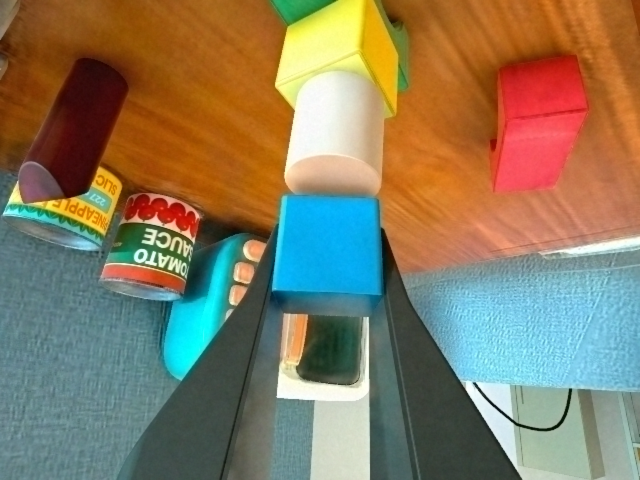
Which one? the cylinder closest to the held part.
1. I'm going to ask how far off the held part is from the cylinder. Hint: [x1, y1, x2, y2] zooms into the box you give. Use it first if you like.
[200, 70, 450, 320]
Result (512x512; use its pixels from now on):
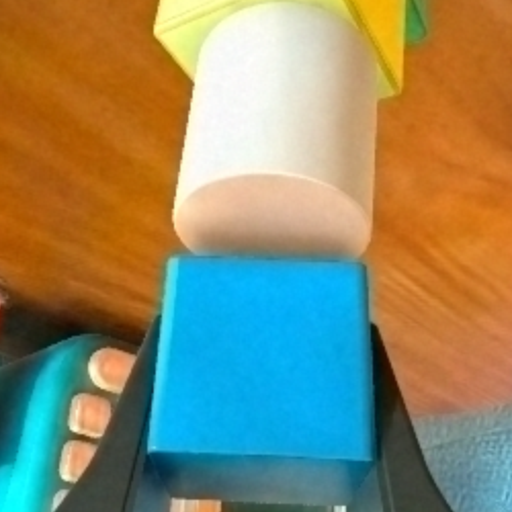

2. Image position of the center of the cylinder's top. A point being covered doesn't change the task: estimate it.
[271, 233]

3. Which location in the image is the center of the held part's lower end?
[265, 303]

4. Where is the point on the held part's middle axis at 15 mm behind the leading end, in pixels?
[261, 391]

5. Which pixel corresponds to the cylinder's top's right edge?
[370, 243]

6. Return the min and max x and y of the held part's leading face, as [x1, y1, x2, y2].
[165, 253, 369, 343]

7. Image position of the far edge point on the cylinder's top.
[266, 280]

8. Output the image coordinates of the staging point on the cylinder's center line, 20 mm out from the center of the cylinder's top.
[257, 361]

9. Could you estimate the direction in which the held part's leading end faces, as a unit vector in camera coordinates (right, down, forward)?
[0.04, -0.91, 0.40]

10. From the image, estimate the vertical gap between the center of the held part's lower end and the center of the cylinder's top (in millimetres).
3.9

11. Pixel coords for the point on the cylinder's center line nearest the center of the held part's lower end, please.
[268, 257]

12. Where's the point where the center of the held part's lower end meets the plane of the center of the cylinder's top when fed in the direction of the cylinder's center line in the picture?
[267, 281]

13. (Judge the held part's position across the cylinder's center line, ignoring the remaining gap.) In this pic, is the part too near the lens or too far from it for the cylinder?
Too far

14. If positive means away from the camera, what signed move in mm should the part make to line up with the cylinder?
-14.6 mm

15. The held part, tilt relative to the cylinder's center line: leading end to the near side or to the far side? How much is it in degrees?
1° to the far side

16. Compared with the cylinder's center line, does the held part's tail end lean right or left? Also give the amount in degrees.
3° right
